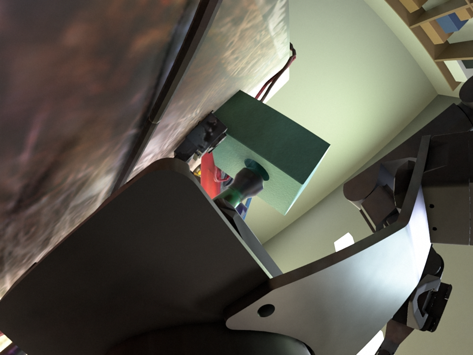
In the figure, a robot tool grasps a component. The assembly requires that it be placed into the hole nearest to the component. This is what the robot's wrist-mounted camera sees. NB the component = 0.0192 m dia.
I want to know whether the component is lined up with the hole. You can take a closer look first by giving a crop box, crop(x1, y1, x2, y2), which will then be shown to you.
crop(230, 120, 330, 220)
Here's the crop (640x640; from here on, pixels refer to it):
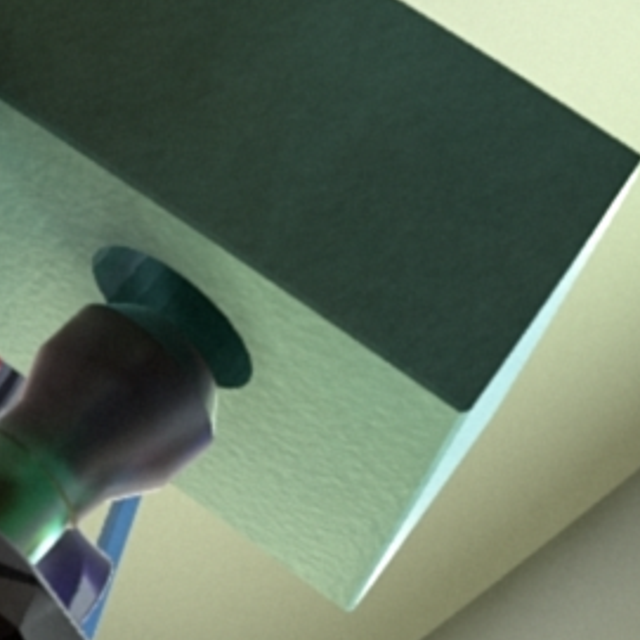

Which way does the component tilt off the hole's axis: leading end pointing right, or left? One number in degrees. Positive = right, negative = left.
8

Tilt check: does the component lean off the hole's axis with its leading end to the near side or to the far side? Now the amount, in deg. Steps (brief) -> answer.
Leading end at (170, 357)
10 mm back along its center line: (100, 417)
If it were straight, that would be at (110, 427)
The difference has a component of 0.1 px to the near side
At about 3.17 px/mm, that's 0.1 / 3.17 = 0.0 mm
Its back end leans asin(0.0 / 10) = 0° that way
=> 0°

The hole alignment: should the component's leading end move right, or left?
left
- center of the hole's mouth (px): (170, 318)
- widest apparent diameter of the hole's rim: 202 px
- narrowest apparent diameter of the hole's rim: 79 px
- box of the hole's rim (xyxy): [91, 245, 253, 389]
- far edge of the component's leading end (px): (151, 377)
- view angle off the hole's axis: 67°
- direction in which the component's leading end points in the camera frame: [0.73, -0.61, 0.31]
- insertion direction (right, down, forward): [0.63, -0.71, 0.32]
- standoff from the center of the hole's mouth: 3.3 mm
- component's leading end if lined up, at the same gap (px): (151, 341)
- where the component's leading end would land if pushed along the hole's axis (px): (189, 334)
